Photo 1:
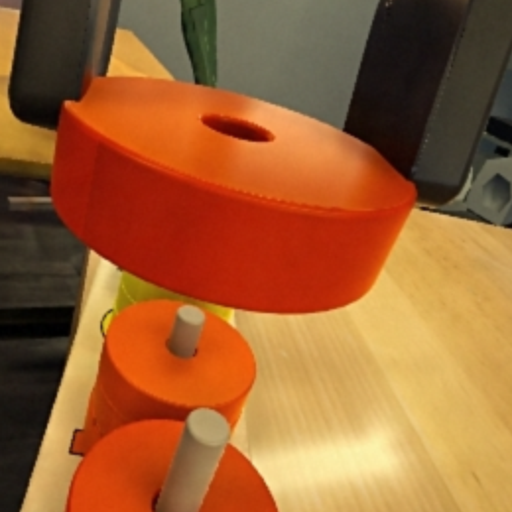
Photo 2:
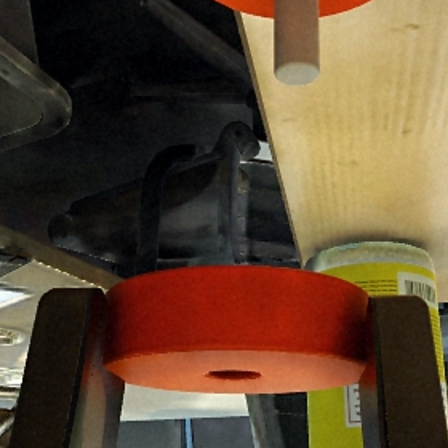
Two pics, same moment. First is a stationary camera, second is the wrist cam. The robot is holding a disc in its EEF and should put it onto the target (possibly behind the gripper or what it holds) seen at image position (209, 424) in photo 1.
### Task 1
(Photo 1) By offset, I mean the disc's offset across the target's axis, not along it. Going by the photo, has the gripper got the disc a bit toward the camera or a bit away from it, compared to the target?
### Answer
A bit toward the camera, 3.5 mm.
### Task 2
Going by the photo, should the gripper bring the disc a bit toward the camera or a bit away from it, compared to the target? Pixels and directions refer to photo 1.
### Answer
A bit away from the camera, 3.5 mm.
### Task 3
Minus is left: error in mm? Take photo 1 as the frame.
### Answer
-8.2 mm
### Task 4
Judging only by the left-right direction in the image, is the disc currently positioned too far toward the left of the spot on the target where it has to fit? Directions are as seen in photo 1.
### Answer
Yes
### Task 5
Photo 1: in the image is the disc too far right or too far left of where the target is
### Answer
too far left
